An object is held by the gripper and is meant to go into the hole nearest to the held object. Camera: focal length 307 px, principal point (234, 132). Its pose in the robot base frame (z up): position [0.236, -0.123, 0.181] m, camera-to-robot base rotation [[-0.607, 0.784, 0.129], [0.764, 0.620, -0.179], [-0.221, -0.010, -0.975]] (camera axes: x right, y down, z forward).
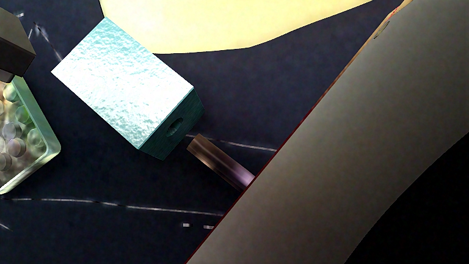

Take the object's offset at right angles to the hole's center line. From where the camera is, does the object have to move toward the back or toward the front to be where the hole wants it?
back

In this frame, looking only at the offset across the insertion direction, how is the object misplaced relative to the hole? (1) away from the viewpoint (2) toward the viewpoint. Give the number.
2

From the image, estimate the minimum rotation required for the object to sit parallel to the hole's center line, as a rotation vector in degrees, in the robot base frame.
[10, 0, 0]

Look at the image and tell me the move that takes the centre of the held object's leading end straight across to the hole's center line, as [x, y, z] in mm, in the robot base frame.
[1.5, 0.0, -4.3]

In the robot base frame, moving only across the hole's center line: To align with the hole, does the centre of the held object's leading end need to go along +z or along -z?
-z

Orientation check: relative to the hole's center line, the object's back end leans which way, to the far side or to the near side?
far side

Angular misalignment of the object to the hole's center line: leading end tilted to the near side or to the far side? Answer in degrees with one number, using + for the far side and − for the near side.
-9.5
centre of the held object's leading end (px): (192, 141)
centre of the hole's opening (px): (174, 127)
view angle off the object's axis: 84.3°
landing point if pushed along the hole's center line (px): (173, 124)
